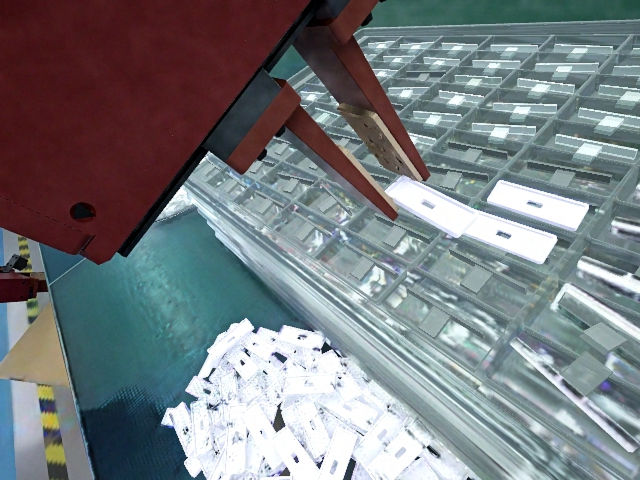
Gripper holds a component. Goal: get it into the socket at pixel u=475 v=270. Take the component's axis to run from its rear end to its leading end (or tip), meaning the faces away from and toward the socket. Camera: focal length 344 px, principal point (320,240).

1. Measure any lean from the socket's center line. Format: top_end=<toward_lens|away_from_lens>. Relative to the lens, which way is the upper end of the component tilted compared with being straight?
top_end=toward_lens

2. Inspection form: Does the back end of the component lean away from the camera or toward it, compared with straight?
The back end leans 5° toward the camera.

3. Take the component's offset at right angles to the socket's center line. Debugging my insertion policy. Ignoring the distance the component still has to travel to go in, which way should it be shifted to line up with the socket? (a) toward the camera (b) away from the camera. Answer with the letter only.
a

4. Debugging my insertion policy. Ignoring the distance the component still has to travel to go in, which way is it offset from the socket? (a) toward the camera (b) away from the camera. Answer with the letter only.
b

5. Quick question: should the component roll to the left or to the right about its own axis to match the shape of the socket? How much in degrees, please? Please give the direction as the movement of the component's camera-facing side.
5° right

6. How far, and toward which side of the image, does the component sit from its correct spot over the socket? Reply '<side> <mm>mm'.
left 15mm

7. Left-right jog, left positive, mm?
-15 mm

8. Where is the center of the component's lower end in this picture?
(428,206)

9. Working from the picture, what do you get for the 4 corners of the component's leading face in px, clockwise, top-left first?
(384,197), (404,179), (480,217), (457,239)

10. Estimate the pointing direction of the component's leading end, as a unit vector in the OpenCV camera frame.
[0.34, 0.59, 0.74]

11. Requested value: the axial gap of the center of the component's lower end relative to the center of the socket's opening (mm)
25

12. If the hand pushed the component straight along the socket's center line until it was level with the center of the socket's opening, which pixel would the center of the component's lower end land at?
(434,247)
